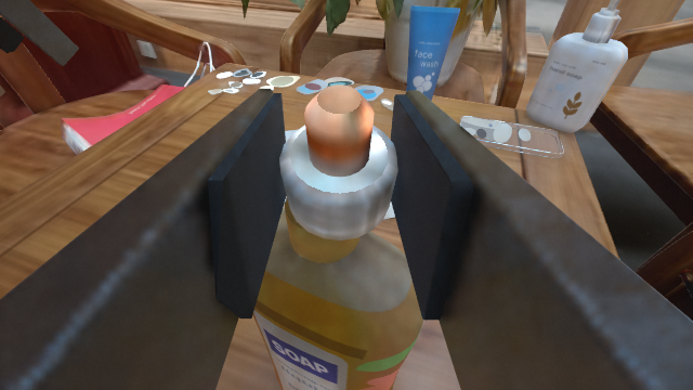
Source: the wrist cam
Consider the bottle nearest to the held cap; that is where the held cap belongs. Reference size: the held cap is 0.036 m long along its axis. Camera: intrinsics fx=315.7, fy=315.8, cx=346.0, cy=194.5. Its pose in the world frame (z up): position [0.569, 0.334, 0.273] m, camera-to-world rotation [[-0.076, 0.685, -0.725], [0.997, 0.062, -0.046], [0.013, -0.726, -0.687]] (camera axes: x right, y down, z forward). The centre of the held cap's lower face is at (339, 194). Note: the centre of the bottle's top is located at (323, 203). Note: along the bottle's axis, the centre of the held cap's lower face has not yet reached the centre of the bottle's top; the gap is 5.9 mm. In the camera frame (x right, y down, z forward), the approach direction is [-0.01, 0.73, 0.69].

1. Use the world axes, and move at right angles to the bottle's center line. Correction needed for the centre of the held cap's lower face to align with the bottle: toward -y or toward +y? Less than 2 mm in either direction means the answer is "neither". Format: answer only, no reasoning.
-y
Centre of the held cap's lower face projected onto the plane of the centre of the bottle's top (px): (339, 207)
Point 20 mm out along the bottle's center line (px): (320, 152)
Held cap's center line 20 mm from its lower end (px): (339, 150)

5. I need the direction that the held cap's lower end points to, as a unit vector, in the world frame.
[-0.22, -0.02, -0.98]

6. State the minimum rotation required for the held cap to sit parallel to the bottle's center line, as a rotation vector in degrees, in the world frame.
[1, -13, 0]

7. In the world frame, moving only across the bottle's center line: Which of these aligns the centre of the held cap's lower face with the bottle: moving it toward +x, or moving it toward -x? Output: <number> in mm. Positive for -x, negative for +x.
1.7

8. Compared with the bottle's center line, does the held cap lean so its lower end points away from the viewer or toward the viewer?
Away

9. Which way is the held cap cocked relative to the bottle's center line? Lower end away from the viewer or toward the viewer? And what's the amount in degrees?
13° away

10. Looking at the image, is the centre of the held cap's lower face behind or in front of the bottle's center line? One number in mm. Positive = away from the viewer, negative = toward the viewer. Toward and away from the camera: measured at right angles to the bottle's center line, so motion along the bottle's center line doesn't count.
-2.3

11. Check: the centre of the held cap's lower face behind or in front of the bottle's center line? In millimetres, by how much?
2.3 mm in front
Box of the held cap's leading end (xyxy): [288, 155, 389, 240]
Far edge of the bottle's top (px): (323, 177)
